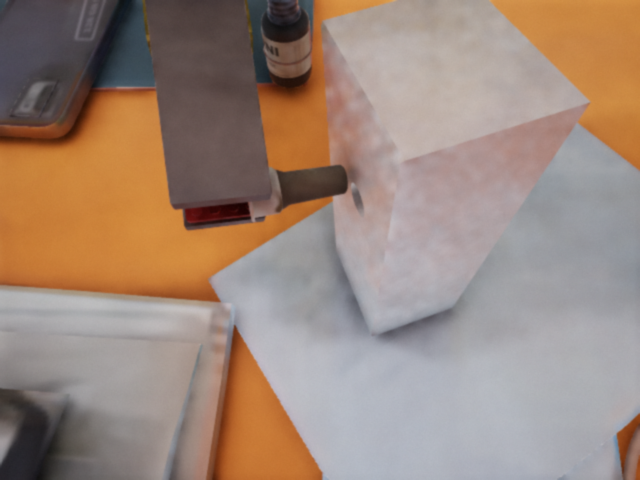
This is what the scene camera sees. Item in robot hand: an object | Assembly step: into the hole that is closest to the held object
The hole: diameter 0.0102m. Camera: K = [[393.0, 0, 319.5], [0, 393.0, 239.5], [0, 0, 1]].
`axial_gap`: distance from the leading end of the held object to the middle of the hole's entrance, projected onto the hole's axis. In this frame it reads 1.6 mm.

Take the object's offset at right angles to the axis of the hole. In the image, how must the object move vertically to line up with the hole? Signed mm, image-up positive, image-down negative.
-6.8 mm

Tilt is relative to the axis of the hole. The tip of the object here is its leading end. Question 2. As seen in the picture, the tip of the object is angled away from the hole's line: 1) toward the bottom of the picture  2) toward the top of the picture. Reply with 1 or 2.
1

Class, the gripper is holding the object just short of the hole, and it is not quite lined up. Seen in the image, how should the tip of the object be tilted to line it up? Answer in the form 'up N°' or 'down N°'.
up 8°
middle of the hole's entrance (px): (357, 200)
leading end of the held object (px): (344, 178)
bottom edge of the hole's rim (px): (362, 217)
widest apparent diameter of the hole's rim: 36 px
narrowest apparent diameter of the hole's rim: 8 px
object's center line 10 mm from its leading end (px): (309, 184)
